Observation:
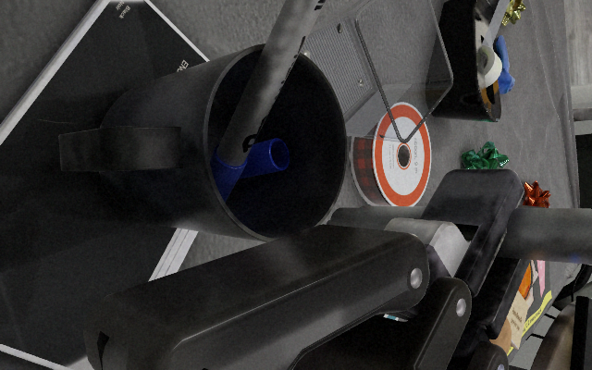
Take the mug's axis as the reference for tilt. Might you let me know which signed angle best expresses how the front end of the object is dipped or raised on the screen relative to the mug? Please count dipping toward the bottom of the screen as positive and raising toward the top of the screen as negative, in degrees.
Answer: +2°
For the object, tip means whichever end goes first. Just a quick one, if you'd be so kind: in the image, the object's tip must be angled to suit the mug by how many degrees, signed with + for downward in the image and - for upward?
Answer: -2°
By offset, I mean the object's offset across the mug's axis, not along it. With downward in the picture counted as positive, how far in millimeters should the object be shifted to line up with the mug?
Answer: -32 mm
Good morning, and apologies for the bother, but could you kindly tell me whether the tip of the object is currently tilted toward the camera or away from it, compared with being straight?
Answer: Away
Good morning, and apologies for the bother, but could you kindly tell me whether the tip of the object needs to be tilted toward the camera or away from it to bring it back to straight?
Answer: Toward
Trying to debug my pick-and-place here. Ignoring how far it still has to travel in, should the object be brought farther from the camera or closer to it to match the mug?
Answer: Farther
